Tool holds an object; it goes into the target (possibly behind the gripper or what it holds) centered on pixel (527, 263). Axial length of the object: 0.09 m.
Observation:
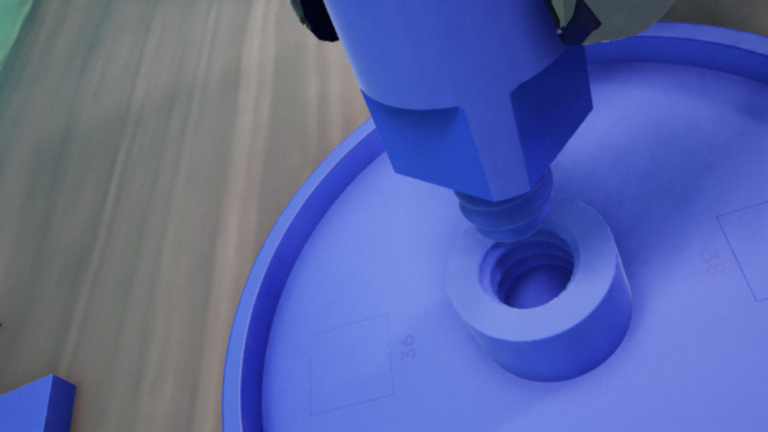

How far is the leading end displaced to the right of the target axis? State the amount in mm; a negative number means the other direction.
1.5

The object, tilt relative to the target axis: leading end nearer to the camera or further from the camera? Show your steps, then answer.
If it were straight, the object would be seen about 38° from end-on
It's seen about 45° from end-on
Its upper end leans 45 - 38 = 7° further from the camera, so its leading end points nearer to the camera
Final answer: nearer

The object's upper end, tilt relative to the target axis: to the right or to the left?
right

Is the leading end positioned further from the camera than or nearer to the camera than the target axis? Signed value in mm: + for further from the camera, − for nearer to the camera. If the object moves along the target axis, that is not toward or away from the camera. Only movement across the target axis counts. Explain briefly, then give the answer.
Leading end at (511, 217), target at (527, 263)
Gap along the axis ≈ 17.7 mm
Pushed straight in, it lands at (530, 256)
Its miss has a component of 4.8 px further from the camera
Scale that way ≈ 3.29 px/mm
Offset = 4.8 / 3.29 = 1.5 mm
Final answer: 1.5

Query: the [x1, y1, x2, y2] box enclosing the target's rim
[479, 220, 579, 308]

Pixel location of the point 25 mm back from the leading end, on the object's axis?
(488, 136)

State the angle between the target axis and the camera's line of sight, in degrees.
34

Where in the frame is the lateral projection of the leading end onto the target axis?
(507, 225)
